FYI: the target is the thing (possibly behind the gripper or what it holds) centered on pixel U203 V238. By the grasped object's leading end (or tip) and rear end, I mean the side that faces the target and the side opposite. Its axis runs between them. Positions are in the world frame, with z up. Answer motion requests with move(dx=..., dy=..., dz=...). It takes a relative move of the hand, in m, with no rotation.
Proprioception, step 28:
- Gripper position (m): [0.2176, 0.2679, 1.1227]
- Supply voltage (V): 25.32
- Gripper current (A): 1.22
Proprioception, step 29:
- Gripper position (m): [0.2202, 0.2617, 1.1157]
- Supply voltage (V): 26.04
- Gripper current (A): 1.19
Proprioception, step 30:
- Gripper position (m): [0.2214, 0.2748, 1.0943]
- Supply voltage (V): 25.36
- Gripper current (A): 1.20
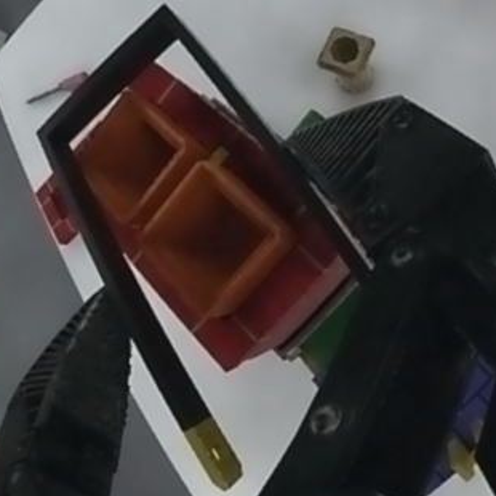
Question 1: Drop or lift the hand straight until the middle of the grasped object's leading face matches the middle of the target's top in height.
move(dx=0.0000, dy=0.0000, dz=-0.0020)
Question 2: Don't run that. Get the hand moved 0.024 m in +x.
move(dx=0.0240, dy=0.0000, dz=0.0000)
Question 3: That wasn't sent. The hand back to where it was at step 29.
move(dx=-0.0012, dy=-0.0131, dz=0.0214)
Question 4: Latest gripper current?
1.20 A
